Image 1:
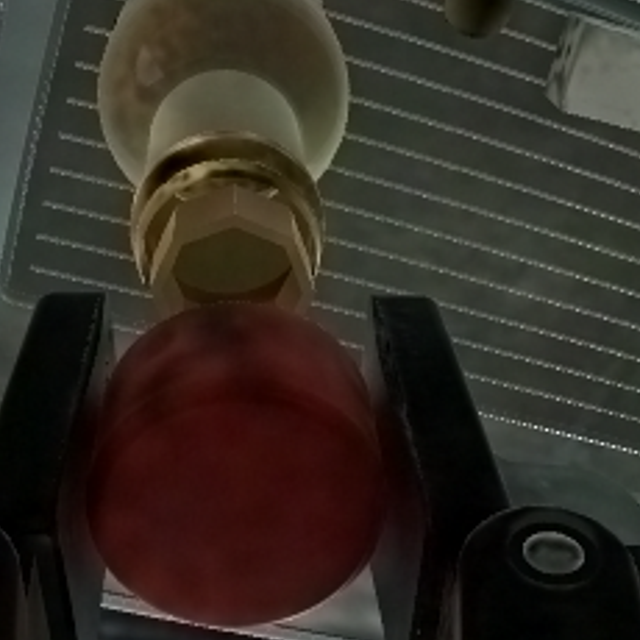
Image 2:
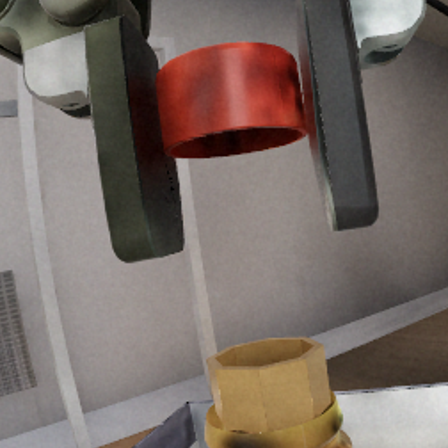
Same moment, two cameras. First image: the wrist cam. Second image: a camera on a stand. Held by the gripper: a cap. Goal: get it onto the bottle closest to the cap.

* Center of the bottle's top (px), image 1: (231, 291)
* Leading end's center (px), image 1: (236, 425)
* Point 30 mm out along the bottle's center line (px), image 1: (234, 430)
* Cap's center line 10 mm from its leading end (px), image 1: (239, 491)
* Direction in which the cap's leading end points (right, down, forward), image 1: [-0.06, -0.54, 0.84]
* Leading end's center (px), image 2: (236, 143)
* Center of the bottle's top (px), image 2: (263, 352)
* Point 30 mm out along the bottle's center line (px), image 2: (236, 169)
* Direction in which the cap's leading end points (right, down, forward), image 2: [0.13, 0.98, 0.15]
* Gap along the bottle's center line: 34.8 mm
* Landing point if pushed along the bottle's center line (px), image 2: (265, 346)
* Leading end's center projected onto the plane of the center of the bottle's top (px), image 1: (232, 263)
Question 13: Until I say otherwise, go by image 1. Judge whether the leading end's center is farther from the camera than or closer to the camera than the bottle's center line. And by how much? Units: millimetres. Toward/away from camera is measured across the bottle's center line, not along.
Closer, 3.7 mm
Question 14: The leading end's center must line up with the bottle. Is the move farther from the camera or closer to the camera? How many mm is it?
Farther, 3.7 mm
